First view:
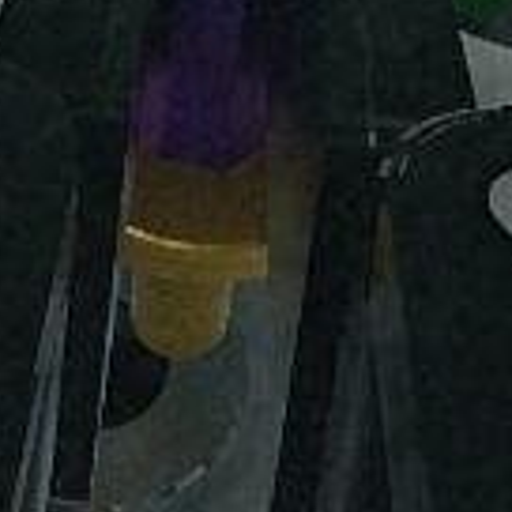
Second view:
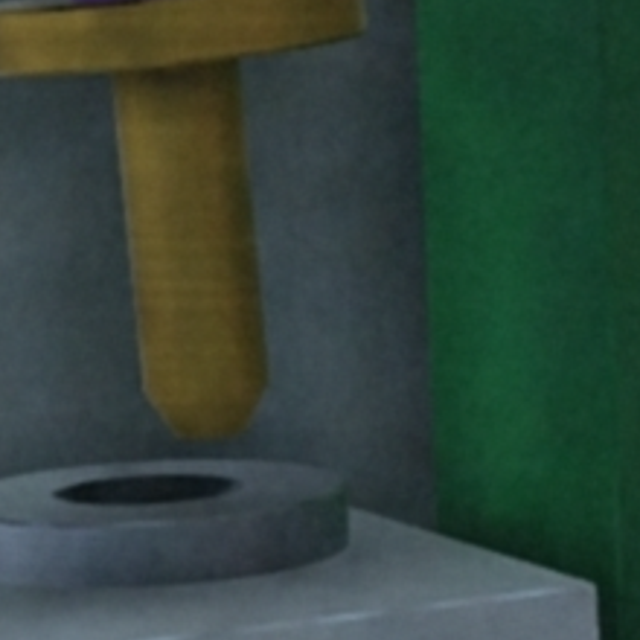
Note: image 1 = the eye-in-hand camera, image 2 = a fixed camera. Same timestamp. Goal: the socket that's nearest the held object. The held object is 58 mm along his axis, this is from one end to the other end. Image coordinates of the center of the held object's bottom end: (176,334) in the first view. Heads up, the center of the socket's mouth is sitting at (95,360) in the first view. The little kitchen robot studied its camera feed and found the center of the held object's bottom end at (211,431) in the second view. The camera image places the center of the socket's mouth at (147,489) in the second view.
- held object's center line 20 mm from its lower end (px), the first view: (195,176)
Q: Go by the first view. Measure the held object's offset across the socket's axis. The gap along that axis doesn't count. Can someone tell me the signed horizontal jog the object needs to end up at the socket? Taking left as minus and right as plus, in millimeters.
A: -6.6 mm
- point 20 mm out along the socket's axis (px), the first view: (106,191)
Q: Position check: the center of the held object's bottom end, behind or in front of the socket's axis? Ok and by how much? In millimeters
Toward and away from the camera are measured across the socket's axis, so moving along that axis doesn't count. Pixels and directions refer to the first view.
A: 0.2 mm in front
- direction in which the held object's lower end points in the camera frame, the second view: [0.11, 0.98, 0.18]
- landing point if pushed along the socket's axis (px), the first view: (173,368)
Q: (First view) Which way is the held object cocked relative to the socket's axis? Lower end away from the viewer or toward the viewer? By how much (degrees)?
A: 4 degrees away
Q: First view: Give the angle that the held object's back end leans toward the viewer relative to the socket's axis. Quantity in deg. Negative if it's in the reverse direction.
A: +4
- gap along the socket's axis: 4.3 mm
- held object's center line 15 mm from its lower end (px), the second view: (188,197)
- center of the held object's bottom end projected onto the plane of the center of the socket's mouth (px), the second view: (214,498)
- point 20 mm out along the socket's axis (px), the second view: (130,183)
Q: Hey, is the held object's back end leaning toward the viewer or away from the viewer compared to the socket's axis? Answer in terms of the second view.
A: toward
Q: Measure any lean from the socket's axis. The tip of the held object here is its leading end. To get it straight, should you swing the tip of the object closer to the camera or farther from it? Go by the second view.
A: closer
